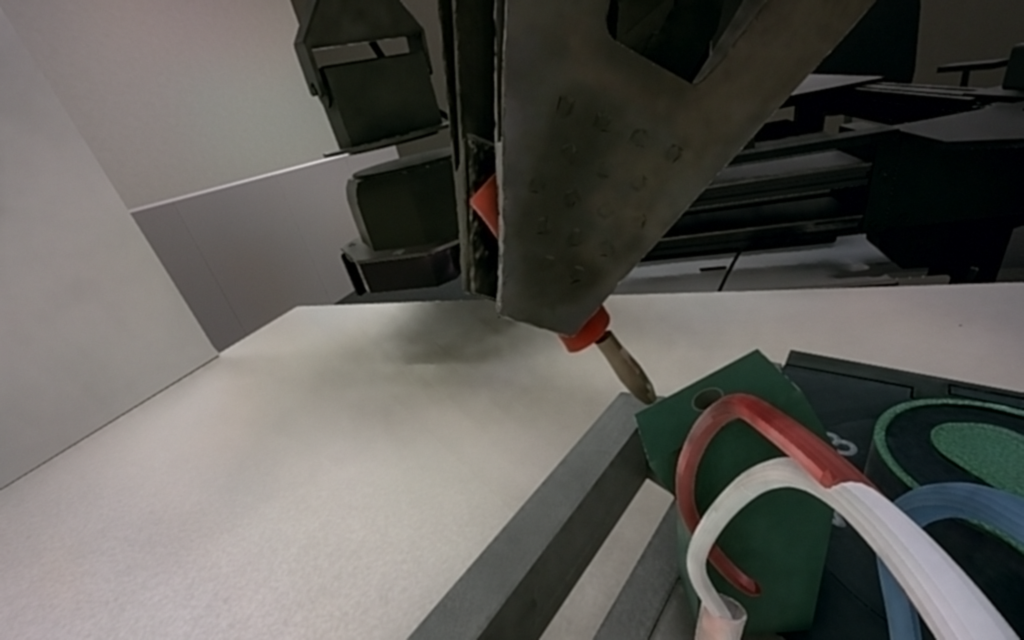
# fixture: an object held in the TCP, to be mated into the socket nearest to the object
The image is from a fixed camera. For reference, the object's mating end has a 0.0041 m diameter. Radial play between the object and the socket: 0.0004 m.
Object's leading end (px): x=650, y=400
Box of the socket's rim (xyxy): [693, 388, 721, 410]
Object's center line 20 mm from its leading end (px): x=585, y=310
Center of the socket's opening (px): x=707, y=399
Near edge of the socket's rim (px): x=713, y=406
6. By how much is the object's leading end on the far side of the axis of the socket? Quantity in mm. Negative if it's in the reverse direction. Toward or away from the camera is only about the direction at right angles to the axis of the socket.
-2
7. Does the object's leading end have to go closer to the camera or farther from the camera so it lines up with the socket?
Farther
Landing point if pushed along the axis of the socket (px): x=672, y=429
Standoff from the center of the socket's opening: 7 mm
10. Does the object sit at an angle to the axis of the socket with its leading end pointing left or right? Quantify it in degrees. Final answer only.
1° left
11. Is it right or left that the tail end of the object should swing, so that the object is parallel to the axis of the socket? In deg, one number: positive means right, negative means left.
-1
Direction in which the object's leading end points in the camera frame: [0.59, 0.76, 0.27]
